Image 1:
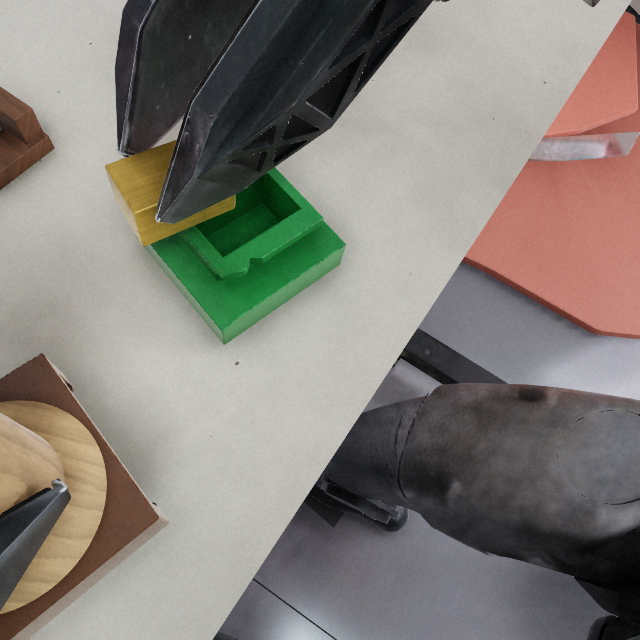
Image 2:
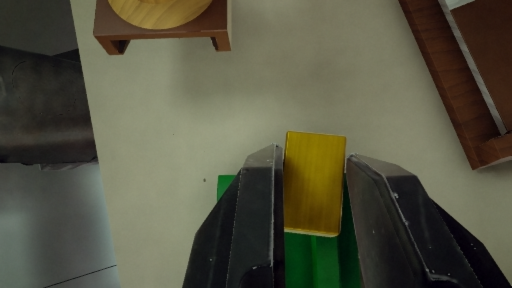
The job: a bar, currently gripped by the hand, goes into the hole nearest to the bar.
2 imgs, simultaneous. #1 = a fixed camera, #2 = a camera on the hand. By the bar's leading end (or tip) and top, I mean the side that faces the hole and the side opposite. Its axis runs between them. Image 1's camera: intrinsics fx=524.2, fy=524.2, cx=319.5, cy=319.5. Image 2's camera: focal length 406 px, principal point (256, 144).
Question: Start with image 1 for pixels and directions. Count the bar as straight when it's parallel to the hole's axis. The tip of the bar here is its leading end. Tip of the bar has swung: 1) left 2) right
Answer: 1

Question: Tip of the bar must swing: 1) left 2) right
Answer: 2

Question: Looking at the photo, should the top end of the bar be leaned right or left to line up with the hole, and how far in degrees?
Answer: Left, 1.6°

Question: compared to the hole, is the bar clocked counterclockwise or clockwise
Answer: clockwise

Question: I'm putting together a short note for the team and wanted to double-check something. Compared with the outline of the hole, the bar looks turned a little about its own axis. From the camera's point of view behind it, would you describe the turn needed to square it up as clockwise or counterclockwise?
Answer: Counterclockwise

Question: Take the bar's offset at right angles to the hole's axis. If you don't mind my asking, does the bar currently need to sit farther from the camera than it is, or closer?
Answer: farther

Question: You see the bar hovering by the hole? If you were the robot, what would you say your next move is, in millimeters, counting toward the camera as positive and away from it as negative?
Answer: -3 mm

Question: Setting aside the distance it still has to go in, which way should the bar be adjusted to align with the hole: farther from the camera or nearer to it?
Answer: Farther

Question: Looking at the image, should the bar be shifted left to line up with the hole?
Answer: No

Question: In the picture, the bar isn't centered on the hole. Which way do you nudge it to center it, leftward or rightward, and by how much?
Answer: Rightward, 17 mm
